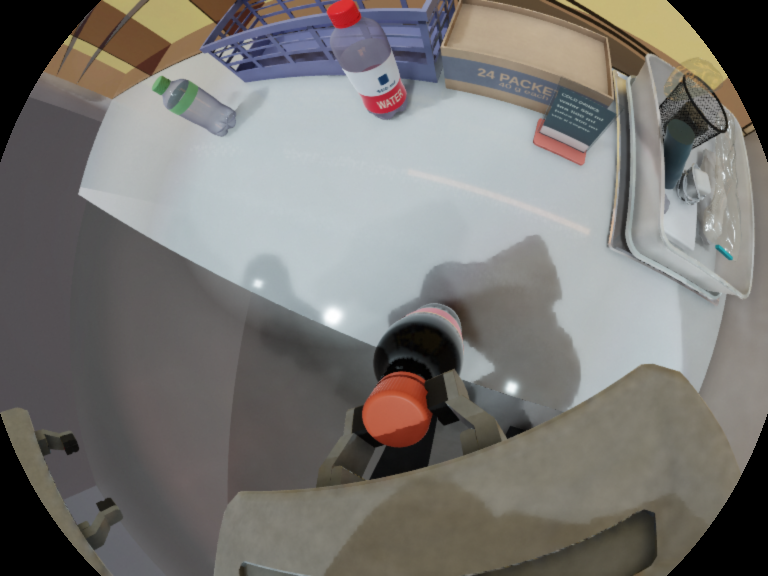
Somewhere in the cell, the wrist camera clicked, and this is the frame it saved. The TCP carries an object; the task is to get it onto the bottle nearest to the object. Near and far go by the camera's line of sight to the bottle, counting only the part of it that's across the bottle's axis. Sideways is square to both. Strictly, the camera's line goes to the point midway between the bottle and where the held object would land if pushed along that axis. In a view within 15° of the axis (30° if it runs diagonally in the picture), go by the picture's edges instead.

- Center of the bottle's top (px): (401, 391)
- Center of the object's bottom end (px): (404, 399)
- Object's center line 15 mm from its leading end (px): (397, 414)
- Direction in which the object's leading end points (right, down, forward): [0.27, -0.07, 0.96]
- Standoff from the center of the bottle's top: 1.8 mm
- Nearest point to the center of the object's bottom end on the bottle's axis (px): (401, 393)
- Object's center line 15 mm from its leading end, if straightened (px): (397, 412)
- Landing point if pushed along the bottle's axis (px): (404, 398)
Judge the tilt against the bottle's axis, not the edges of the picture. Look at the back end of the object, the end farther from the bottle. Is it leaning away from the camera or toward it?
Away
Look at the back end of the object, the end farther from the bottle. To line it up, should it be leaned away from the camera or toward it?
Toward it
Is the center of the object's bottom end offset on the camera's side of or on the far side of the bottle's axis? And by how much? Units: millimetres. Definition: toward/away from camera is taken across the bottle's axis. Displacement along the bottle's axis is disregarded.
2.6 mm to the far side
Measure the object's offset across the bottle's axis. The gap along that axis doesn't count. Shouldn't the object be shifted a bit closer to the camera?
Yes
